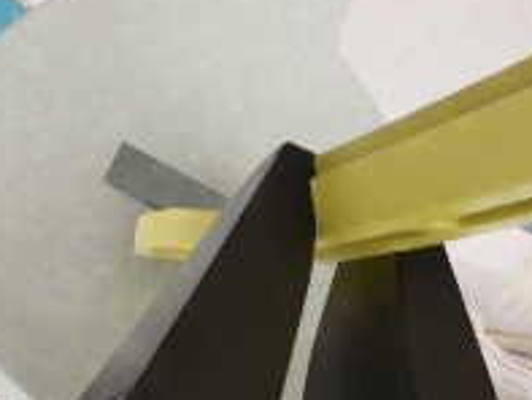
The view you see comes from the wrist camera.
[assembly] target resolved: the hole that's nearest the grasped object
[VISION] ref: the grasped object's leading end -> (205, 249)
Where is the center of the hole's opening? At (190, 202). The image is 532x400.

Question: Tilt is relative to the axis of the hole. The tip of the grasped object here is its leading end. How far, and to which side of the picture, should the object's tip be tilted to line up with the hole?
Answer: 2° to the left
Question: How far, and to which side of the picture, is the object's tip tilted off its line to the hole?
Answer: 2° to the right
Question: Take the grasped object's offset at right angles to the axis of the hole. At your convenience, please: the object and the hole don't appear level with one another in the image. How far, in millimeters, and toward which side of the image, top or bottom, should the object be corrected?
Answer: Toward the top, 7 mm
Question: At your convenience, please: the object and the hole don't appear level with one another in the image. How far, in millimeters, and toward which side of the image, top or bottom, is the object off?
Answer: Toward the bottom, 7 mm
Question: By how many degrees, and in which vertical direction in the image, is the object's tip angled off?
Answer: 6° up
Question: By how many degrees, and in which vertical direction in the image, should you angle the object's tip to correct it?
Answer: 6° down
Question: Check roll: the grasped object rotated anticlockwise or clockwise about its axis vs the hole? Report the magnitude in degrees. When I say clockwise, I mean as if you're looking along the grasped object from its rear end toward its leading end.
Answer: 18 degrees anticlockwise
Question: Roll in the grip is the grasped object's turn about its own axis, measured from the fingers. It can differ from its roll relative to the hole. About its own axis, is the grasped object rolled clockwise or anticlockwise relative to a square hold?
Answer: anticlockwise
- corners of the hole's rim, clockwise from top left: (122, 140), (275, 222), (258, 263), (102, 181)
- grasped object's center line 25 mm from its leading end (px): (263, 233)
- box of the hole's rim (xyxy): [102, 140, 275, 263]
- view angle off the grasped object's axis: 16 degrees
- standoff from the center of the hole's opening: 2 mm
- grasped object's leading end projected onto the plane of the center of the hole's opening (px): (200, 252)
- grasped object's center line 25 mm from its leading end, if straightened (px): (272, 211)
